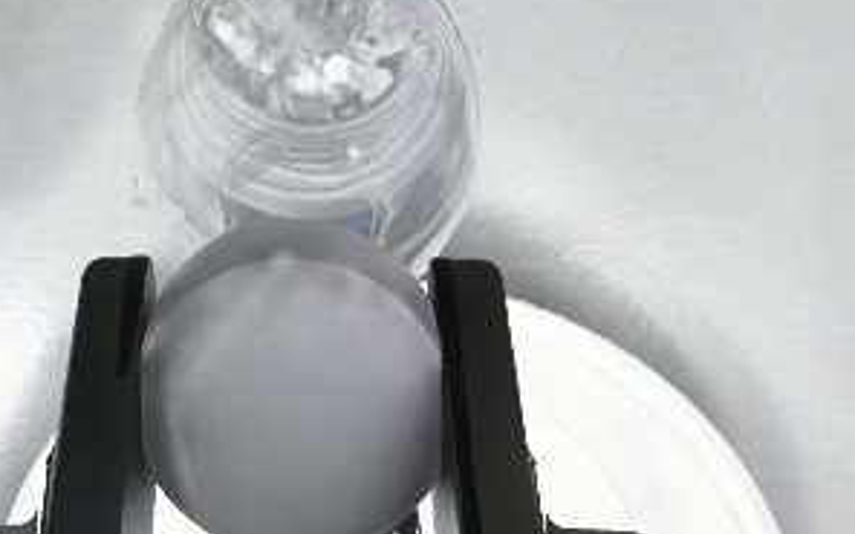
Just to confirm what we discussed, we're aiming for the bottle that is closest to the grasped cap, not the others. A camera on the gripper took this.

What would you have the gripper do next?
Move the grasped cap 6.8 mm away from the camera. Then guide it straight on.

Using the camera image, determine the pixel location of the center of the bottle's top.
(302, 230)

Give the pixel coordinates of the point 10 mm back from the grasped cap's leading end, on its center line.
(292, 403)

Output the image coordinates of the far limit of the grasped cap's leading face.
(287, 498)

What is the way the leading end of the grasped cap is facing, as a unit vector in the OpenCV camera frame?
[0.07, -0.16, 0.98]
